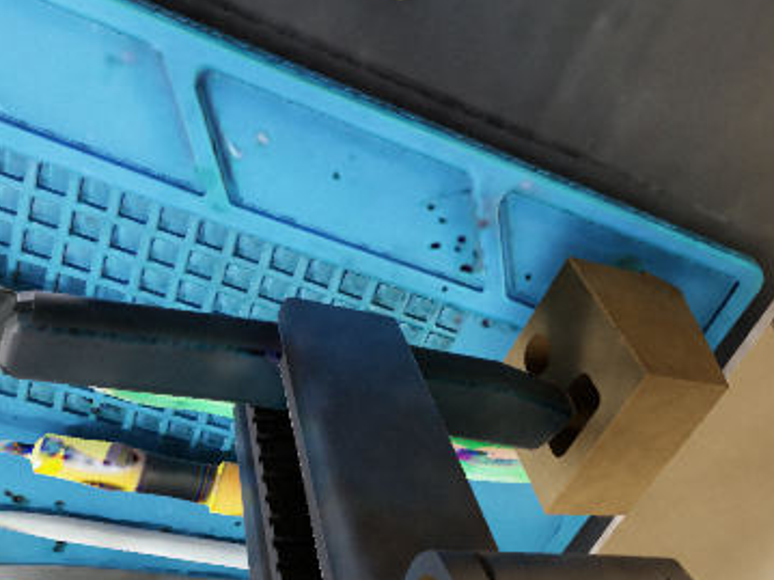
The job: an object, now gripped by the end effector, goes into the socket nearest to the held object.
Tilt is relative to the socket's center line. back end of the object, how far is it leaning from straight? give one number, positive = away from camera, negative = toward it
+2°

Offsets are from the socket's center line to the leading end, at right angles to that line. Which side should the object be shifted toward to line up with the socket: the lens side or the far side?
the lens side

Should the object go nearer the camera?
Yes

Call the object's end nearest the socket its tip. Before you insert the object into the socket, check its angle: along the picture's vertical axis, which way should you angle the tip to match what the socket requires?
Up
